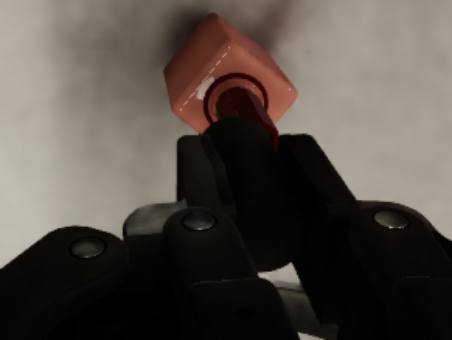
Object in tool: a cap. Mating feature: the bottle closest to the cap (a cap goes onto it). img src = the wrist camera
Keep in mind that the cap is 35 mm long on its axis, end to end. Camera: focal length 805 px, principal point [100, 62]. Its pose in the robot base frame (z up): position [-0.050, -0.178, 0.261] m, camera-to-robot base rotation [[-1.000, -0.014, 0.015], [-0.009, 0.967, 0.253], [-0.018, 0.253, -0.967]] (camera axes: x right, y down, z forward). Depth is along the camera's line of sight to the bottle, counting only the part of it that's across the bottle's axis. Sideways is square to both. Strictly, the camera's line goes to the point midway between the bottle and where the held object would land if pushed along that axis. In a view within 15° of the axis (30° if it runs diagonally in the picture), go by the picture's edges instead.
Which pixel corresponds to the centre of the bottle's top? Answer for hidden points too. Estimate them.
[254, 144]

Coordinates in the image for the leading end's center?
[234, 149]

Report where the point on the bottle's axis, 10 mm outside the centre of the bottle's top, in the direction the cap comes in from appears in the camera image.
[262, 160]

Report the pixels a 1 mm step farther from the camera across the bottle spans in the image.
3.9

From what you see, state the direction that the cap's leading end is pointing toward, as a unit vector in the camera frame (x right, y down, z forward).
[0.00, -0.37, 0.93]

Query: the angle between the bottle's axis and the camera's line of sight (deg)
23

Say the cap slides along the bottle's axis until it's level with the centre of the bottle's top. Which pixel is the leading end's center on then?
[226, 130]

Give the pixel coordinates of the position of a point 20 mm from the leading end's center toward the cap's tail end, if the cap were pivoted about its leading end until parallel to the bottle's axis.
[248, 184]

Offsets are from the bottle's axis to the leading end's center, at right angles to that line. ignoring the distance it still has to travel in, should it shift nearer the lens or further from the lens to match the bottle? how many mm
further from the lens, 6.1 mm

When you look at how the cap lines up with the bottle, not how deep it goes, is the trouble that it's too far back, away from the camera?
No

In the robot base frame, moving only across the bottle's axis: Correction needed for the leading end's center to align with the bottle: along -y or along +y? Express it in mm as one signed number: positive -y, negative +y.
-3.5

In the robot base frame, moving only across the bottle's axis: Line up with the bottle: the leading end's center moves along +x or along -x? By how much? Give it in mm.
7.0 mm -x

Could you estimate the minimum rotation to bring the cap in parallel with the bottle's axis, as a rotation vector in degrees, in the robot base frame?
[7, 1, 0]

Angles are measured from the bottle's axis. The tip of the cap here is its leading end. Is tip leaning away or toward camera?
toward

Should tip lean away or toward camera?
away

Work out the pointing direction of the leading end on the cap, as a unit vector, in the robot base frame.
[0.02, -0.12, -0.99]

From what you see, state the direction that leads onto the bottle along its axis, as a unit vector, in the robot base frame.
[0.00, 0.00, -1.00]

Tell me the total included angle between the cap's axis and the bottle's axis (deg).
7
